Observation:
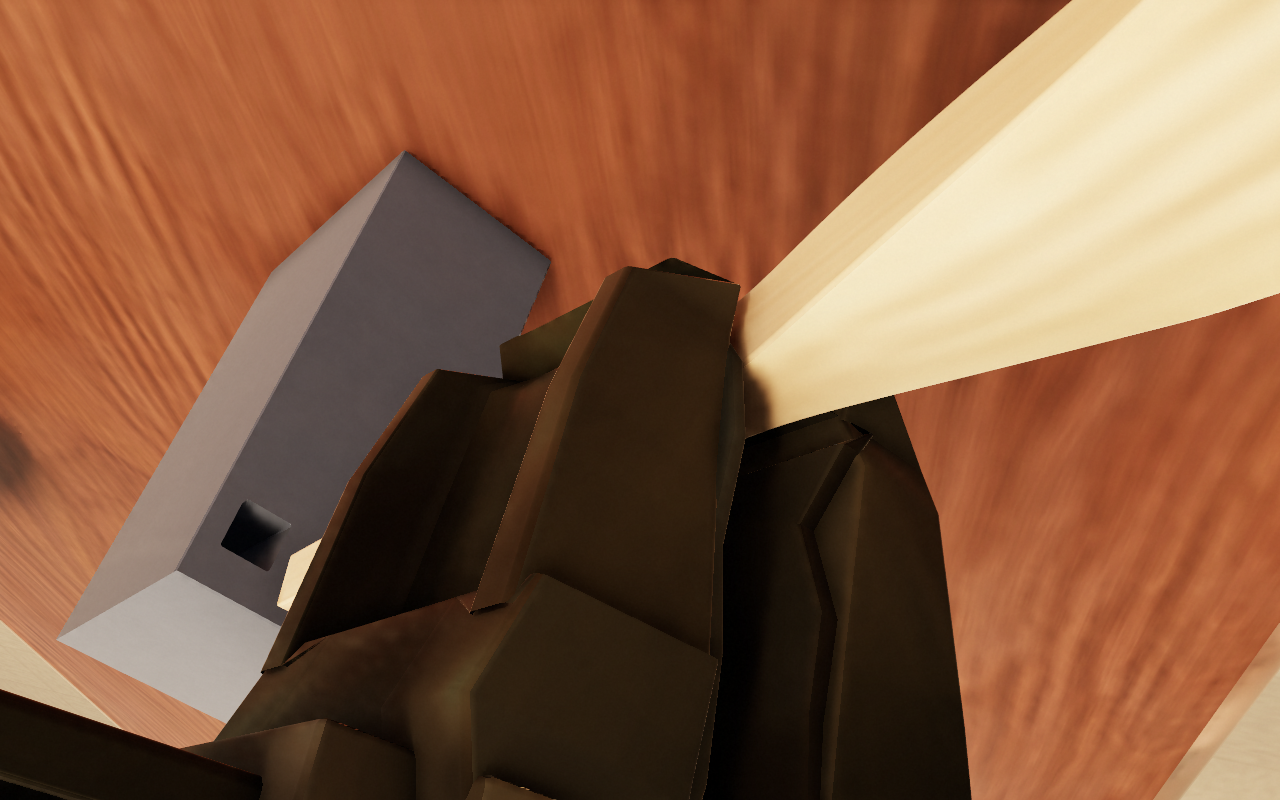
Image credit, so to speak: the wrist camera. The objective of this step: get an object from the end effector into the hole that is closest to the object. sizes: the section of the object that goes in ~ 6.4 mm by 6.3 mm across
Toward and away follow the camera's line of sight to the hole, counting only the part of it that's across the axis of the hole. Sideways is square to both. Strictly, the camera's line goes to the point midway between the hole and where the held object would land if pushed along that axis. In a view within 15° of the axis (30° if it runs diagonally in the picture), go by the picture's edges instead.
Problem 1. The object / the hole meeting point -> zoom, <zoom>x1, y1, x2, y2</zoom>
<zoom>0, 410, 390, 800</zoom>
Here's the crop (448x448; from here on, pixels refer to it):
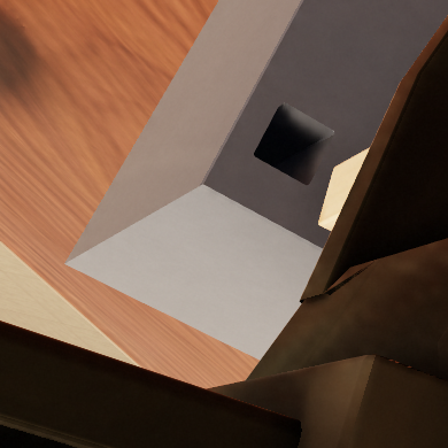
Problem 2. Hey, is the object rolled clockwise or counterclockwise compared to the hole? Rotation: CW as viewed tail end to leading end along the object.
counterclockwise
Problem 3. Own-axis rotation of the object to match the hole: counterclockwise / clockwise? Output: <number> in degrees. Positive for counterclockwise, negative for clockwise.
-9
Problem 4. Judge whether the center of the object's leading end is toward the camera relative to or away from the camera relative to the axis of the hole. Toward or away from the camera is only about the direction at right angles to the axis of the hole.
toward
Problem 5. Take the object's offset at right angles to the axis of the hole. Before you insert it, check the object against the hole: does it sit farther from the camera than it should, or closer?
Closer
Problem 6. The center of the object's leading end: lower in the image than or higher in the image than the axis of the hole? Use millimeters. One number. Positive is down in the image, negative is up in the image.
8.4
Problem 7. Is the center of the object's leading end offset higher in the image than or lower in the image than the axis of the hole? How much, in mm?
lower, 8.4 mm
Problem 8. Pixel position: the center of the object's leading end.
[355, 207]
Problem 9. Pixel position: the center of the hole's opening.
[295, 143]
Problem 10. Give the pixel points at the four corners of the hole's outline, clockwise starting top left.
[281, 100], [335, 131], [308, 186], [252, 155]
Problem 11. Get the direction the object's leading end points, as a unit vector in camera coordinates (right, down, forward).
[-0.64, 0.32, 0.70]
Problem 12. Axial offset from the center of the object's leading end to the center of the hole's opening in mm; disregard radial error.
26.8 mm
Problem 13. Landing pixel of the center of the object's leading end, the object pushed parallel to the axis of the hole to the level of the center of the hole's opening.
[245, 256]
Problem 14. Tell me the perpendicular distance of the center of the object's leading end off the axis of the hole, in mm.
13.5 mm
